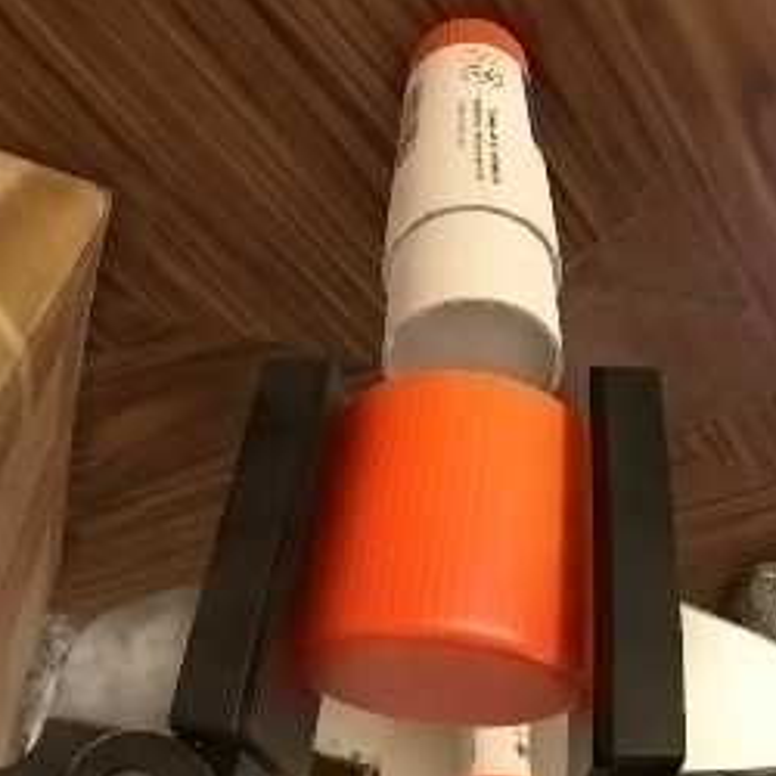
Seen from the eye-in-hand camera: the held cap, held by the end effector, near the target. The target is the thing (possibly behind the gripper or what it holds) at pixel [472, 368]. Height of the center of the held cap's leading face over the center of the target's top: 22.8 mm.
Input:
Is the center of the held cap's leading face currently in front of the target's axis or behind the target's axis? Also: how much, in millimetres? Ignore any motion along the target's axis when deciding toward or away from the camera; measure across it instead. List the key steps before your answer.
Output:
Leading end at [464, 453], target at [472, 368]
Gap along the axis ≈ 22.8 mm
Pushed straight on, it lands at [464, 312]
Its miss has a component of 55.9 px toward the viewer
Scale that way ≈ 5.91 px/mm
Offset = 55.9 / 5.91 = 9.5 mm
So: 9.5 mm in front
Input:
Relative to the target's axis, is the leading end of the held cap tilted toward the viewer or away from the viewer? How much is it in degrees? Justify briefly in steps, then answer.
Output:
Leading end at [464, 453]
20 mm back along its center line: [443, 634]
If it were straight, that would be at [463, 624]
The difference has a component of 11.1 px away from the viewer
At about 5.25 px/mm, that's 11.1 / 5.25 = 2.1 mm
Its rear end leans asin(2.1 / 20) = 6° that way, so its leading end points toward the viewer
So: 6 deg toward
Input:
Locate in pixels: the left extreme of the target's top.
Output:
[381, 368]
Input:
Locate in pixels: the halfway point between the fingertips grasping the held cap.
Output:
[462, 422]
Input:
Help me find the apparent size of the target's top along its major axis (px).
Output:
181
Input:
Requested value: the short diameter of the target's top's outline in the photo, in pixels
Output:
132
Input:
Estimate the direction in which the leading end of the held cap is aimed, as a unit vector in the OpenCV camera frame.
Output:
[0.11, -0.78, 0.62]
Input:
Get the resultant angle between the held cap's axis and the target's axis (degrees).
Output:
8
